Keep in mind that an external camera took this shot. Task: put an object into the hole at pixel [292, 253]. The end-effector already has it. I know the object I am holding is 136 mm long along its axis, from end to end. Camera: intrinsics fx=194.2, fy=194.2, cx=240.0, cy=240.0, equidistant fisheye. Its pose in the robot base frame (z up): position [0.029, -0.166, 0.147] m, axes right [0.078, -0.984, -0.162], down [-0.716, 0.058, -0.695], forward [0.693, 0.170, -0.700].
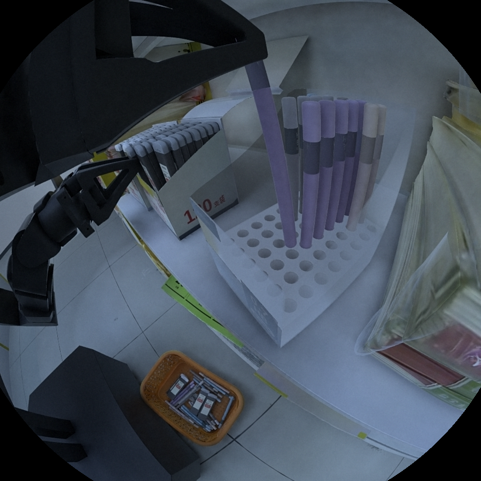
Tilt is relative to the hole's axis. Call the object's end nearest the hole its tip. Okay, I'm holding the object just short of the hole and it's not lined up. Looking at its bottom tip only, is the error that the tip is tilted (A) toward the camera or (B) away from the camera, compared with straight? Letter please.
A

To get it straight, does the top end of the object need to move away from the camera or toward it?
Toward

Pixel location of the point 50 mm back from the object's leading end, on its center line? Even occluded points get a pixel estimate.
(281, 178)

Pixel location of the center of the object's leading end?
(290, 244)

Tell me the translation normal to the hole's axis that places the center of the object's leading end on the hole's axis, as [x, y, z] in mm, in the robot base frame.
[-5.7, -0.5, 0.0]

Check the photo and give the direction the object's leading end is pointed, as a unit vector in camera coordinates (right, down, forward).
[0.26, 0.73, 0.64]

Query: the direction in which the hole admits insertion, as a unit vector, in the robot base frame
[0.00, 0.00, -1.00]

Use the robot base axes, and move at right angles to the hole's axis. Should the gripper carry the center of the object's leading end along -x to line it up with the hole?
yes

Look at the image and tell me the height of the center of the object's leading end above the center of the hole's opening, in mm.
3.3 mm

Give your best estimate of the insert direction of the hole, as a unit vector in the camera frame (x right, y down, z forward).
[0.16, 0.70, 0.70]

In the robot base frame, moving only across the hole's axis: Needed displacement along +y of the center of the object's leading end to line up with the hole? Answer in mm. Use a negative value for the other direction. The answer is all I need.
-0.5

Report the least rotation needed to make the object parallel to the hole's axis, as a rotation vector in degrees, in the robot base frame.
[6, -3, 0]

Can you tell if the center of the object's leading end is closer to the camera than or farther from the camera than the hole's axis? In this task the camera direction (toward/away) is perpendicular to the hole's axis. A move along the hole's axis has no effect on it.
farther

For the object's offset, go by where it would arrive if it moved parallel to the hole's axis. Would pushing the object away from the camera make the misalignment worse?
Yes
